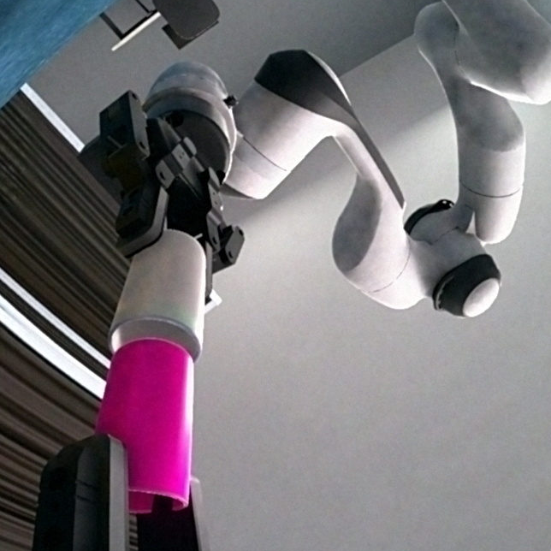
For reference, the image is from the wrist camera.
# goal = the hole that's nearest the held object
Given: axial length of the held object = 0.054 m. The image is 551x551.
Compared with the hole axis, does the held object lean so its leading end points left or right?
left

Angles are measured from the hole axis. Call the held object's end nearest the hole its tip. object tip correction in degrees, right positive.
4

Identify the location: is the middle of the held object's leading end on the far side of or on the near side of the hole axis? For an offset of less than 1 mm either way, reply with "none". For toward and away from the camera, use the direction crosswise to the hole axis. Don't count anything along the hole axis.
near side

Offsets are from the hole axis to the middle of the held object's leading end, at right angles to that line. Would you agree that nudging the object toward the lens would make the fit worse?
Yes

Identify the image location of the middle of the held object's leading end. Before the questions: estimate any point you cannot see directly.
(152, 357)

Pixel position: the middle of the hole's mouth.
(154, 348)

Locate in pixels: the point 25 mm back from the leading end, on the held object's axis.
(147, 418)

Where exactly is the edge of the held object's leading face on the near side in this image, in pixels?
(156, 335)

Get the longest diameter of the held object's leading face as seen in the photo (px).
74 px

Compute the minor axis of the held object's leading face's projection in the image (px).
42 px

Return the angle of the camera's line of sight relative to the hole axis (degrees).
53°

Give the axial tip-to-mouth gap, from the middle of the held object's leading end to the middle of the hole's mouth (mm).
5.6 mm

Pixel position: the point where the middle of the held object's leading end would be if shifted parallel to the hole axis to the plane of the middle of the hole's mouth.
(154, 346)
